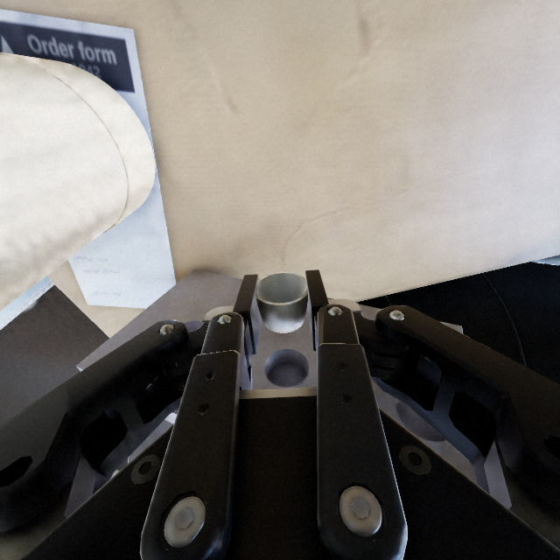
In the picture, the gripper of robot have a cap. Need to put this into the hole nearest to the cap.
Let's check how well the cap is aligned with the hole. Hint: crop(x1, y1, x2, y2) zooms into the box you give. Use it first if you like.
crop(210, 230, 400, 420)
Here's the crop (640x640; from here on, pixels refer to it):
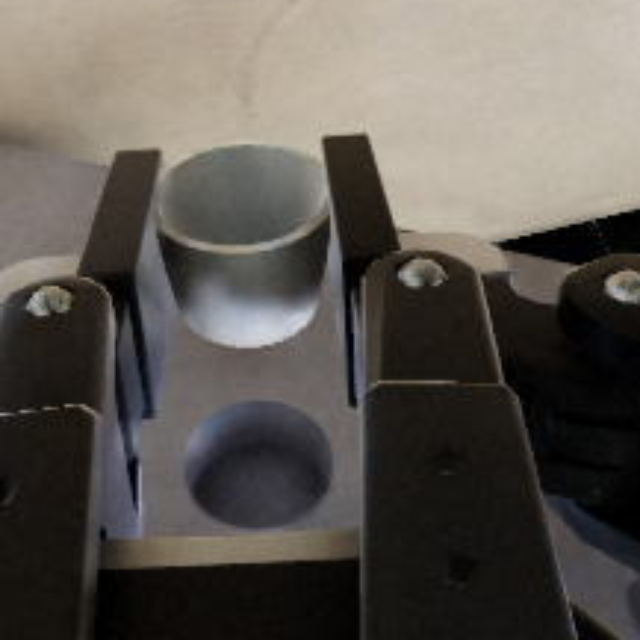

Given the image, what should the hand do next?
Move the cap 1 mm left and 6 mm to the near side. Then push it straight in.
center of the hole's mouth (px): [257, 460]
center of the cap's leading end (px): [248, 298]
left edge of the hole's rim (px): [182, 466]
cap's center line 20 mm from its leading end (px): [240, 192]
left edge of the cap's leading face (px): [177, 304]
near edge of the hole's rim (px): [262, 529]
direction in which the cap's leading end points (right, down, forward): [0.06, 0.82, 0.56]
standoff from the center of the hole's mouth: 32 mm
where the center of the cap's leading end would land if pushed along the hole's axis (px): [259, 432]
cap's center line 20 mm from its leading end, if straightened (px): [241, 194]
